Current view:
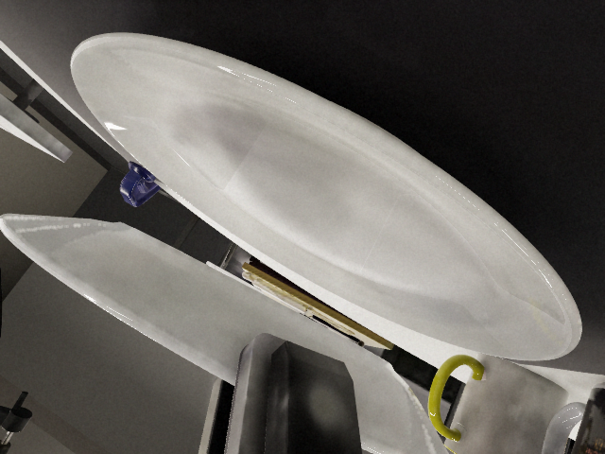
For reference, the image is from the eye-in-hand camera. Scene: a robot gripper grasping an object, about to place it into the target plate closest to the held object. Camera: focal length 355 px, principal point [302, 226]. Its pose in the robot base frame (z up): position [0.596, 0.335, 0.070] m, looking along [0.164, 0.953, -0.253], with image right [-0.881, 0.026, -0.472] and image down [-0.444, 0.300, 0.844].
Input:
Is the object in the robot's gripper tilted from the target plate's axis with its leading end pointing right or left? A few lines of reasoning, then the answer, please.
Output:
Leading end at [256, 294]
20 mm back along its center line: [235, 335]
If it were straight, that would be at [233, 334]
The difference has a component of 1.2 px right
At about 2.24 px/mm, that's 1.2 / 2.24 = 0.5 mm
Its back end leans asin(0.5 / 20) = 1° that way, so its leading end points left
So: left
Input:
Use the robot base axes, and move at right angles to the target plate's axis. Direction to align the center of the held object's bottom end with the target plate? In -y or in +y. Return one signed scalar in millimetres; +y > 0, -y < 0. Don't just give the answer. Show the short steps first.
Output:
Move right ≈ 0.5 mm, along [-0.98, 0.19, 0.00]
Move away from the camera ≈ 17.0 mm, along [0.19, 0.98, 0.00]
y: 0.5 × 0.19 + 17.0 × 0.98 = 16.8 mm
So: 16.8
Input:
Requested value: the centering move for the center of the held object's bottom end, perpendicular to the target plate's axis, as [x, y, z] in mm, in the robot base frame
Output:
[2.7, 16.8, 0.0]
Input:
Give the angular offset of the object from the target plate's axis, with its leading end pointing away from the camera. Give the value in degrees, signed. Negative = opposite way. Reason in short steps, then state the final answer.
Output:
If it were straight, the object would be seen about 88° from end-on
It's seen about 89° from end-on
Its back end leans 89 - 88 = 1° away from the camera, so its leading end points towards the camera
So: -1
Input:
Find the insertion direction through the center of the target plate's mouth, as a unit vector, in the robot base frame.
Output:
[0.00, 0.00, -1.00]
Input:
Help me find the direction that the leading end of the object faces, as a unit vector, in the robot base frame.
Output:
[0.02, -0.02, -1.00]
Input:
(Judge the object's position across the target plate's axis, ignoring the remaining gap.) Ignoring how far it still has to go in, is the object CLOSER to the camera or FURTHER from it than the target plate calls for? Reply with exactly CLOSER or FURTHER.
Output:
CLOSER
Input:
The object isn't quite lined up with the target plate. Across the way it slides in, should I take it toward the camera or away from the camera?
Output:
away
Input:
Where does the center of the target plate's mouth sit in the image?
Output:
[292, 232]
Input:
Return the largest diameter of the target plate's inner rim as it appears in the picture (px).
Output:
507
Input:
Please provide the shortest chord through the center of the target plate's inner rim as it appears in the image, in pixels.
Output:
139
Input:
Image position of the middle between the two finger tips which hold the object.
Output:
[279, 364]
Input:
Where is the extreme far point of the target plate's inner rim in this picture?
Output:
[277, 259]
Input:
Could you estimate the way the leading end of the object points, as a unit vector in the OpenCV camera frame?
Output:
[0.45, -0.86, 0.24]
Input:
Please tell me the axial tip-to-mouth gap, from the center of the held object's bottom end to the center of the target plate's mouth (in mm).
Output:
37.7
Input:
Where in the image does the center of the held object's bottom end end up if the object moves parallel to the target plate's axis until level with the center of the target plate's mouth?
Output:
[295, 225]
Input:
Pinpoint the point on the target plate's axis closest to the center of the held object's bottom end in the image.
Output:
[256, 296]
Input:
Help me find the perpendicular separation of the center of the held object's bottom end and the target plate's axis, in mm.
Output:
17.0
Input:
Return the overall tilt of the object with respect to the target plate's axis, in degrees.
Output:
2
